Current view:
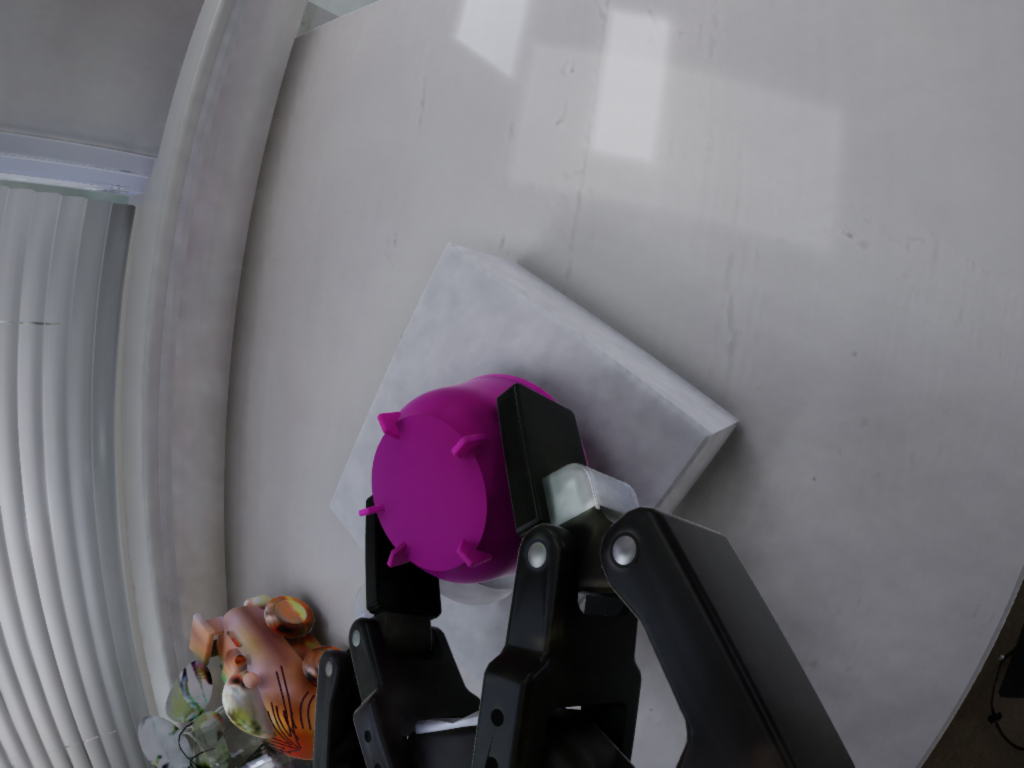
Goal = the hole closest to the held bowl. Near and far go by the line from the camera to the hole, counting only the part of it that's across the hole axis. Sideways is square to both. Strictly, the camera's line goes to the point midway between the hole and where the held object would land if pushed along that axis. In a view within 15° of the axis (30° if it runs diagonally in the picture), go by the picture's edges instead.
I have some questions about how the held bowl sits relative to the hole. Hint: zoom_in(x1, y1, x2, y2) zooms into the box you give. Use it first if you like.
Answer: zoom_in(270, 180, 820, 730)
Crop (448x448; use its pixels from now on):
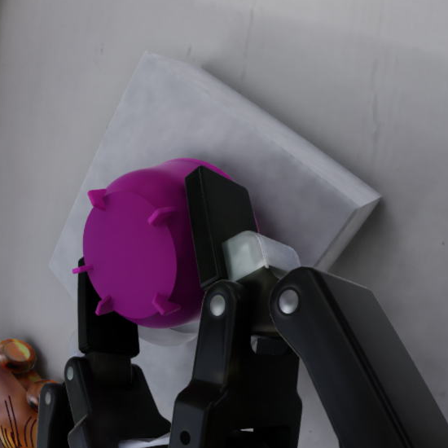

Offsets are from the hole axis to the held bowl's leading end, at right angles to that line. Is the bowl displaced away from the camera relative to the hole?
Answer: No

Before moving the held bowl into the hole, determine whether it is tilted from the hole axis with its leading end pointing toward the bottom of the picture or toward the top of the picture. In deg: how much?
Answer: 1° down
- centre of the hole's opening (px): [151, 273]
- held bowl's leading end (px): [186, 241]
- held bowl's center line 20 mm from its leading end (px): [149, 250]
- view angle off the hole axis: 43°
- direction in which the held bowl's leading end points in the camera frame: [0.57, -0.01, 0.82]
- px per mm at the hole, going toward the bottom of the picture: 2.4
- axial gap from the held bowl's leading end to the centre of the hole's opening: 0.73 cm
